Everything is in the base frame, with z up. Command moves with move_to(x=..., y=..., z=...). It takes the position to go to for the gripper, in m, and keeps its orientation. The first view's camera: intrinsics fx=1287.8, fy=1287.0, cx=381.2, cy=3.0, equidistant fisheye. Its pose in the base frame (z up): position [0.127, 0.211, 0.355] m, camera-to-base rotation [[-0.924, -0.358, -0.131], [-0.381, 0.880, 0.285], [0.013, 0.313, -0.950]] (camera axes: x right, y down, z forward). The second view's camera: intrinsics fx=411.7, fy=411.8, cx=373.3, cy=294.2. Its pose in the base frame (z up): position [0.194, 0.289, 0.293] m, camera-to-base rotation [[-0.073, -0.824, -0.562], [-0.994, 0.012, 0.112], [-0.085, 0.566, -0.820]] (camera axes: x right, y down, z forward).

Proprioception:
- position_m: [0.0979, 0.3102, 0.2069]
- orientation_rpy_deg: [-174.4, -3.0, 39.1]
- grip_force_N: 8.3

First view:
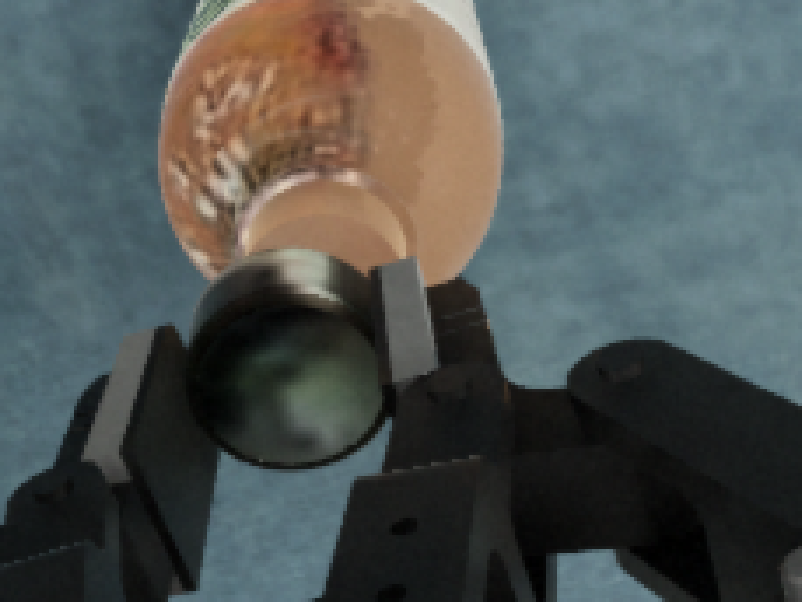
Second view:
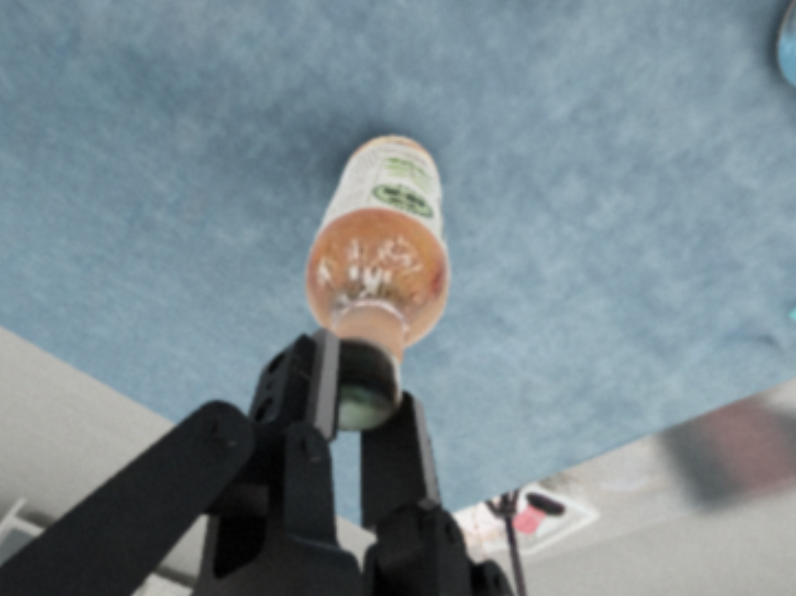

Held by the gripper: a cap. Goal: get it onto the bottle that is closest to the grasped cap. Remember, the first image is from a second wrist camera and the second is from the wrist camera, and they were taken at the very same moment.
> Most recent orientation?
[-174.4, -3.0, 39.1]
